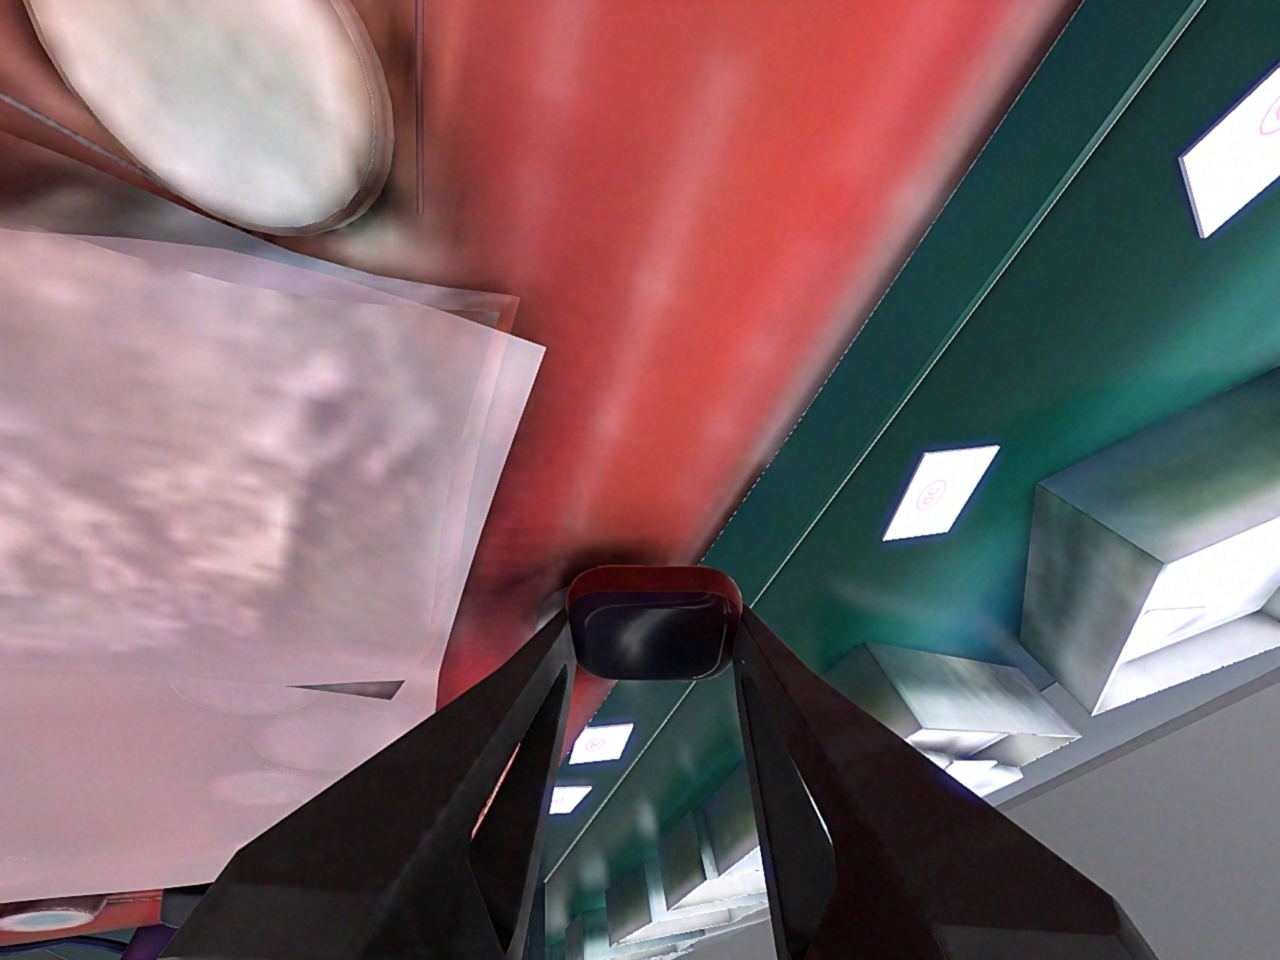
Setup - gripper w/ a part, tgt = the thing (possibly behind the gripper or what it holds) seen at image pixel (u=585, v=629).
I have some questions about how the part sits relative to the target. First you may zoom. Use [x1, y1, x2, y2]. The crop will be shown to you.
[450, 430, 890, 870]
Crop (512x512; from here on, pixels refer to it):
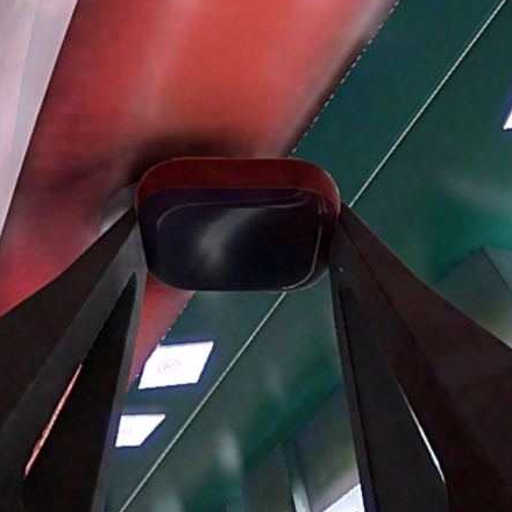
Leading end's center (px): [236, 205]
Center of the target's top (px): [157, 232]
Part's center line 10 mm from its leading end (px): [236, 243]
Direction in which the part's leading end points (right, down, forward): [0.02, -0.58, 0.81]
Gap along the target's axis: 7.4 mm
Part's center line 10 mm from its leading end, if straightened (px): [245, 243]
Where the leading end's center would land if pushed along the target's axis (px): [230, 181]
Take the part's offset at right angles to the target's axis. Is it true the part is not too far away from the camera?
Yes
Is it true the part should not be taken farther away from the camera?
No
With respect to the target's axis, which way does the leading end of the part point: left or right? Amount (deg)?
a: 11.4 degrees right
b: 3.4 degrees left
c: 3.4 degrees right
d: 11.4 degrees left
a
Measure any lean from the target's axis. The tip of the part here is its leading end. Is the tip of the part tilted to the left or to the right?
The tip is tilted to the right.
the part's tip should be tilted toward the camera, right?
yes
